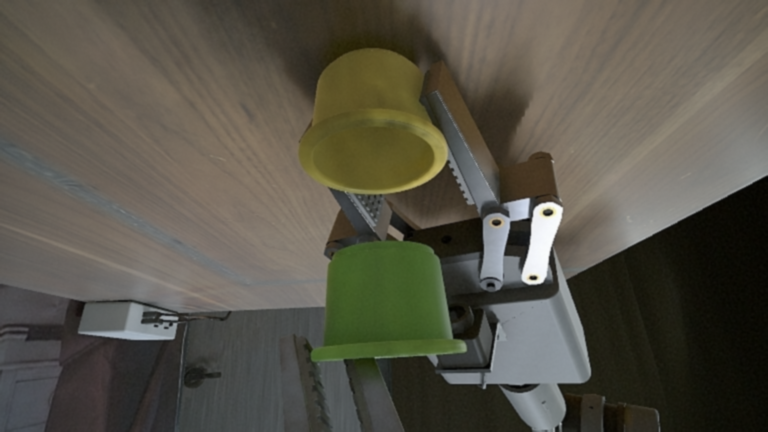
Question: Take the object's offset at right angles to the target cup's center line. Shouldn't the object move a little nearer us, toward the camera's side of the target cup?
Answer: Yes
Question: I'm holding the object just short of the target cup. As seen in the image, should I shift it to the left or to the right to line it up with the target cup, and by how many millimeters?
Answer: To the left, 2 mm
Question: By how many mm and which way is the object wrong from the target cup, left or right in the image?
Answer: 2 mm right
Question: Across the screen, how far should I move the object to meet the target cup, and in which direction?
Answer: 2 mm to the left
